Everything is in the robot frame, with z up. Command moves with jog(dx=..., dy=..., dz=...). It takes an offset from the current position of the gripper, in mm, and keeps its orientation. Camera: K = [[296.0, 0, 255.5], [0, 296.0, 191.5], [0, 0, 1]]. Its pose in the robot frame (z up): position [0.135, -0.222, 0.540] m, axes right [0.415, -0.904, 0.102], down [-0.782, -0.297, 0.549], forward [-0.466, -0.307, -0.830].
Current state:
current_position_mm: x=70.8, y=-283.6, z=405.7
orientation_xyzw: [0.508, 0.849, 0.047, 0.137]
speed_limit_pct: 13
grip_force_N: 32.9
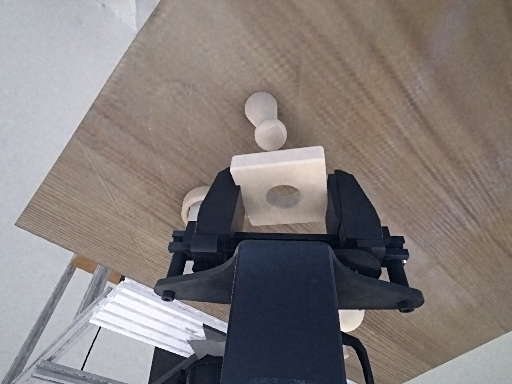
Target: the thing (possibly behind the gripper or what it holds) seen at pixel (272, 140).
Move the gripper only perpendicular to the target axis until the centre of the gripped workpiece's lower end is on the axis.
jog(dx=8.3, dy=4.9, dz=0.0)
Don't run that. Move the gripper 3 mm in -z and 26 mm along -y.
jog(dx=0.0, dy=-26.0, dz=-3.0)
